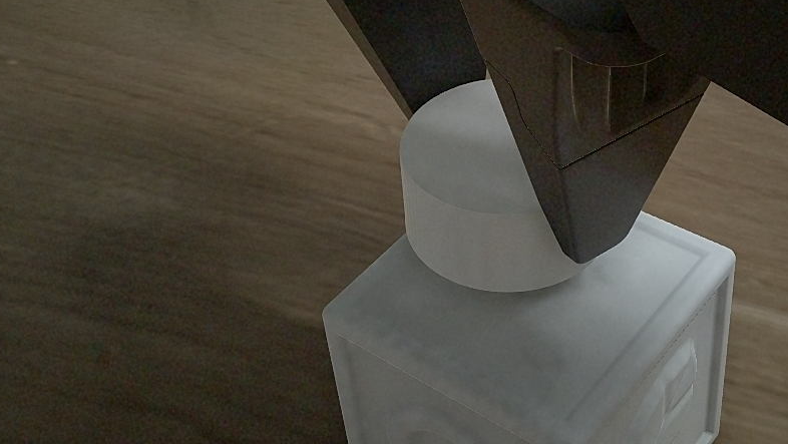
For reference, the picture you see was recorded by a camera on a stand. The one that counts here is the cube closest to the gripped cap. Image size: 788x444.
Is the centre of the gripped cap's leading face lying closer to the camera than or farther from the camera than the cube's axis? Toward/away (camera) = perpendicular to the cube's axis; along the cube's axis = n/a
farther
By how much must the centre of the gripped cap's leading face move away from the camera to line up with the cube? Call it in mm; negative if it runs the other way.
-10.2
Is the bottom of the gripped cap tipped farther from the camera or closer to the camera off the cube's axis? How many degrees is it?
farther, 0.1°
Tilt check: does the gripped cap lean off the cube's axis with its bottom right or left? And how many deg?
left, 1.5°
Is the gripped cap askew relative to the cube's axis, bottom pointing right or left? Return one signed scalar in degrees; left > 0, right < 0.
+1.5
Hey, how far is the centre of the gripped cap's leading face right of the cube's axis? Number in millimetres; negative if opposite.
-3.1
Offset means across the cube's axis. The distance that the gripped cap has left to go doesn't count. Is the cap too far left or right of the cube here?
left
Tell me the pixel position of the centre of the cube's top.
(529, 280)
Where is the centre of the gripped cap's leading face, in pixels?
(508, 218)
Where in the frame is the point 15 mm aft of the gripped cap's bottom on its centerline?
(506, 153)
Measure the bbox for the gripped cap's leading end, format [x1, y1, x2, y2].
[405, 151, 611, 293]
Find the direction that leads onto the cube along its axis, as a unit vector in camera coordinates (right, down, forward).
[0.08, 0.76, 0.64]
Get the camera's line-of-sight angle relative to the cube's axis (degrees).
44.2°
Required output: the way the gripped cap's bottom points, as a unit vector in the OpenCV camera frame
[0.05, 0.76, 0.64]
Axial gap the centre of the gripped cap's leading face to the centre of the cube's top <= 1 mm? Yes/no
no
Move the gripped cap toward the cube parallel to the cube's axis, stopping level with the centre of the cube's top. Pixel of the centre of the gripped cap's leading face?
(509, 240)
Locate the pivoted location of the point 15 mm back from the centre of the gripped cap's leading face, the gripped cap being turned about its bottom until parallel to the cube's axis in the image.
(504, 153)
